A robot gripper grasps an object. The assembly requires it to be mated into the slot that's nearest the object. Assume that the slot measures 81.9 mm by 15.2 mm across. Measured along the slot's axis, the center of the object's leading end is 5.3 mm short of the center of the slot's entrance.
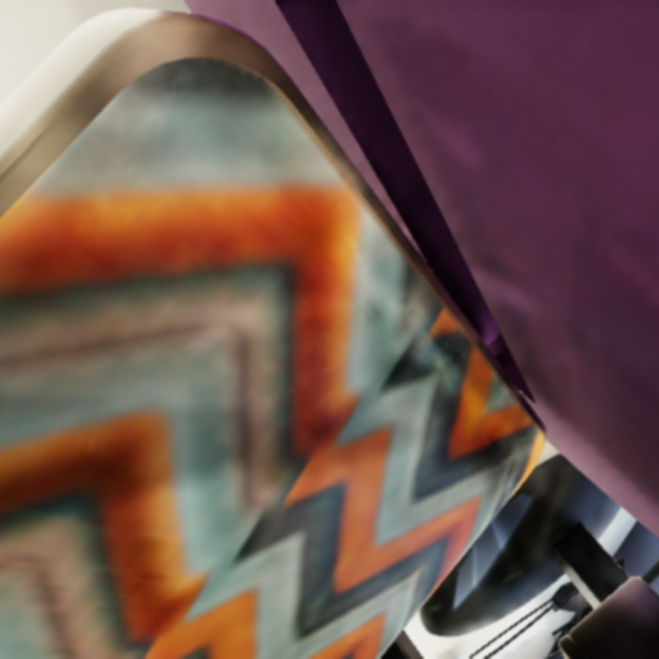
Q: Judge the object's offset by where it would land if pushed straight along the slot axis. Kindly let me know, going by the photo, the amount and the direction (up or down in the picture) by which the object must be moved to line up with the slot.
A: Up, 7 mm
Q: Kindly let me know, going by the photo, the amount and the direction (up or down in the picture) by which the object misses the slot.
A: Down, 7 mm
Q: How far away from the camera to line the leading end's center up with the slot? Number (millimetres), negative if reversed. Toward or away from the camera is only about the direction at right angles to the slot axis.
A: 3
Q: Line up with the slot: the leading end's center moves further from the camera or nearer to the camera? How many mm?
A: 3 mm further
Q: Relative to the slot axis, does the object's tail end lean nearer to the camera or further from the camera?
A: nearer
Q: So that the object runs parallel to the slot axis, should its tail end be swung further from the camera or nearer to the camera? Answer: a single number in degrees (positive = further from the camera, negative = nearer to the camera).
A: 2
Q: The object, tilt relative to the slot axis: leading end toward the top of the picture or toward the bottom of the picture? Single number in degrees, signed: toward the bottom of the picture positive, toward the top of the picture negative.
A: -8
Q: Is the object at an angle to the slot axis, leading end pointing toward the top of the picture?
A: yes
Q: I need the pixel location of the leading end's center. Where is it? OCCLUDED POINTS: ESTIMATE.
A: [435, 298]
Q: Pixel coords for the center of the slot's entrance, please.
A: [426, 229]
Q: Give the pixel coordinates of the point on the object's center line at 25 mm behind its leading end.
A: [295, 462]
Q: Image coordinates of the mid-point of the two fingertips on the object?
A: [106, 583]
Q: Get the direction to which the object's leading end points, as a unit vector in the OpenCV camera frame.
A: [0.65, -0.76, 0.07]
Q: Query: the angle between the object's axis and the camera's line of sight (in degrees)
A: 80
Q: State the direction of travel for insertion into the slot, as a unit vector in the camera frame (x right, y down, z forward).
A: [0.75, -0.66, 0.04]
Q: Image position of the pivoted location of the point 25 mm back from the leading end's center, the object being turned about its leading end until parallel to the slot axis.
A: [275, 439]
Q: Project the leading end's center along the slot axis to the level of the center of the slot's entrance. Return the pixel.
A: [469, 269]
